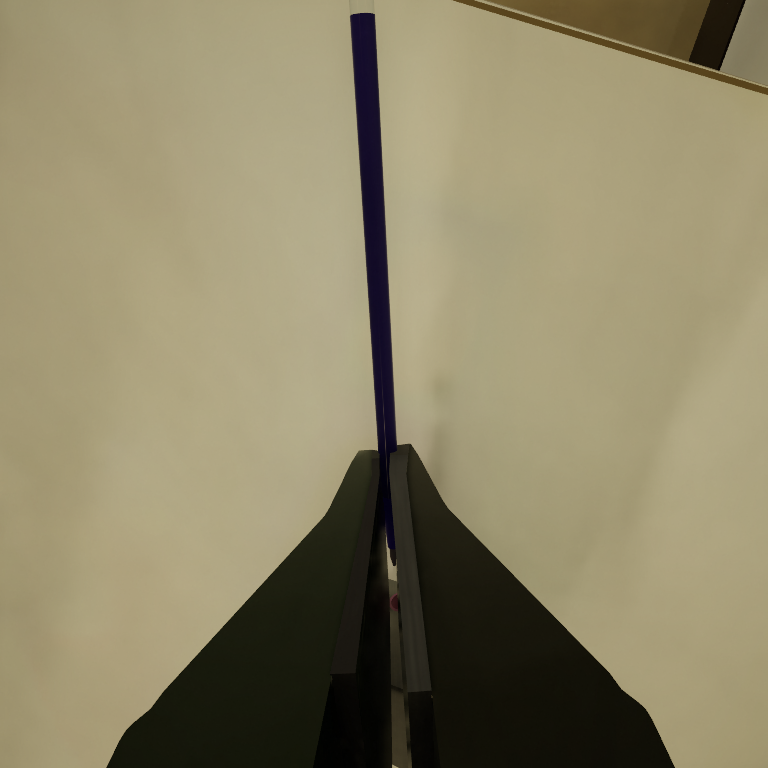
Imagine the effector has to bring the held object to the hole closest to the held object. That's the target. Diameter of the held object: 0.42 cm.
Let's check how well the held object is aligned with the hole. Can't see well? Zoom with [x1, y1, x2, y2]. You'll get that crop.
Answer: [250, 410, 480, 640]
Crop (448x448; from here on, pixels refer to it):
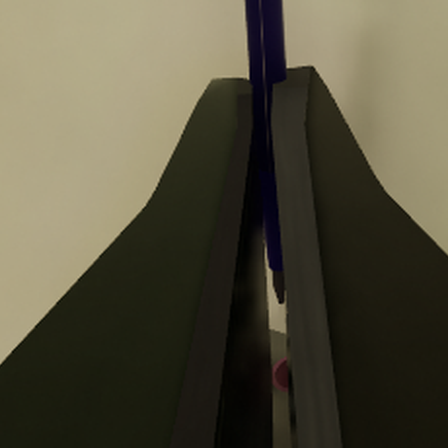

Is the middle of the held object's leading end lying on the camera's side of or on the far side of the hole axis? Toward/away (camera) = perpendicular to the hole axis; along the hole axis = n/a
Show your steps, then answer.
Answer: Leading end at [281, 302], hole at [295, 372]
Gap along the axis ≈ 8.4 mm
Pushed straight in, it lands at [294, 355]
Its miss has a component of 17.0 px away from the camera
Scale that way ≈ 6.12 px/mm
Offset = 17.0 / 6.12 = 2.8 mm
Final answer: far side

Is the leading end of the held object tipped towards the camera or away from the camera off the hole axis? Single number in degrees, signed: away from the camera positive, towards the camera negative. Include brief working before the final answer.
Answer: If it were straight, the held object would be seen about 49° from end-on
It's seen about 50° from end-on
Its tail end leans 50 - 49 = 1° away from the camera, so its leading end points towards the camera
Final answer: -1

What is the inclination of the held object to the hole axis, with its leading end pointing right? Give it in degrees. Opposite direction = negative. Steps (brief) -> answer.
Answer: Leading end at [281, 302]
30 mm back along its center line: [268, 80]
If it were straight, that would be at [229, 90]
The difference has a component of 40.6 px right
At about 9.24 px/mm, that's 40.6 / 9.24 = 4.4 mm
Its tail end leans asin(4.4 / 30) = 8° that way, so its leading end points left
Final answer: -8
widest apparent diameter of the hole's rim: 42 px
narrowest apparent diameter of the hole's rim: 31 px
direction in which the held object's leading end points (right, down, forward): [0.05, 0.92, 0.38]
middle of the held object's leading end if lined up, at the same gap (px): [282, 319]
